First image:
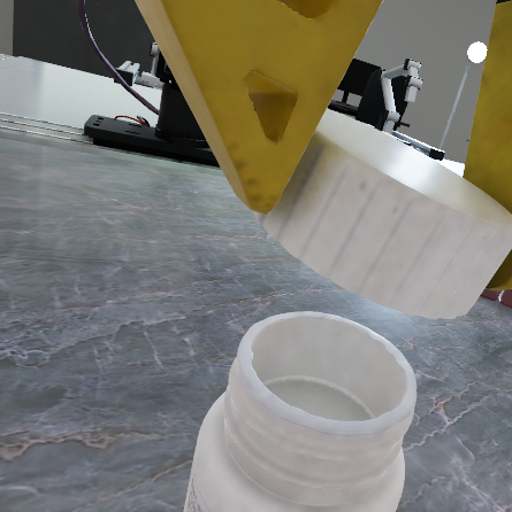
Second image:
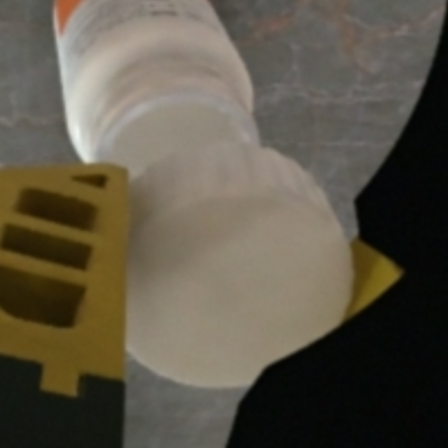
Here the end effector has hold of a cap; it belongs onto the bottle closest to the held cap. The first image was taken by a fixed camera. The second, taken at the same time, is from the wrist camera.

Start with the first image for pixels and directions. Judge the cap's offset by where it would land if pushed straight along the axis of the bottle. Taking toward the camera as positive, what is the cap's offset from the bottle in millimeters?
2.5 mm
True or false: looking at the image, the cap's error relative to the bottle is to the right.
False
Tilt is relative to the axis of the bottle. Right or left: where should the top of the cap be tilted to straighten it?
left
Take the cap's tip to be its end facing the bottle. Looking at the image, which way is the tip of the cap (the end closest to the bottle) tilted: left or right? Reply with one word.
left
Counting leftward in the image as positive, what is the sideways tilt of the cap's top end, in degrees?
-11°
